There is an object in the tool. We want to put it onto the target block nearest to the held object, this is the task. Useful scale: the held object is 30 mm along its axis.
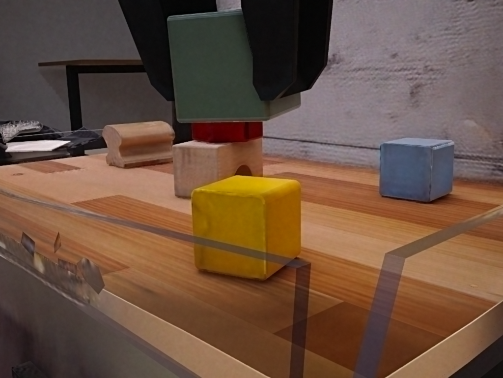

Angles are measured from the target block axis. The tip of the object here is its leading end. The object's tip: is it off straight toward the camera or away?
Away, by 3°.

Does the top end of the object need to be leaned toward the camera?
No

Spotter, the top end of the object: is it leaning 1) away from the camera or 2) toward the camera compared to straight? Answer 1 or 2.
2

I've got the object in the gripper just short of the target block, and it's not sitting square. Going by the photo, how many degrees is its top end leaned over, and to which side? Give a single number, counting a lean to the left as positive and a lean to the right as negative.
2°

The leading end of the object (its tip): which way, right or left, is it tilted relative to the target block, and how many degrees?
Right, 2°

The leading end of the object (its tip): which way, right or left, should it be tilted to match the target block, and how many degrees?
Left, 2°

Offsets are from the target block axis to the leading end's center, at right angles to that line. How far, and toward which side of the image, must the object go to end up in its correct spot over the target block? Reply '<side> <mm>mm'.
right 1mm

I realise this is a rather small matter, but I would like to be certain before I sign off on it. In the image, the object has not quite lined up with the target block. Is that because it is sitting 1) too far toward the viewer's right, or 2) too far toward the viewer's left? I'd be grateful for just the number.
2

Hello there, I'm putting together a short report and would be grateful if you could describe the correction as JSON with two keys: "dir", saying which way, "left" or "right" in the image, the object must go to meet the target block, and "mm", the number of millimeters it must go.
{"dir": "right", "mm": 1}

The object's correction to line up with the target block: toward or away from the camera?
Away
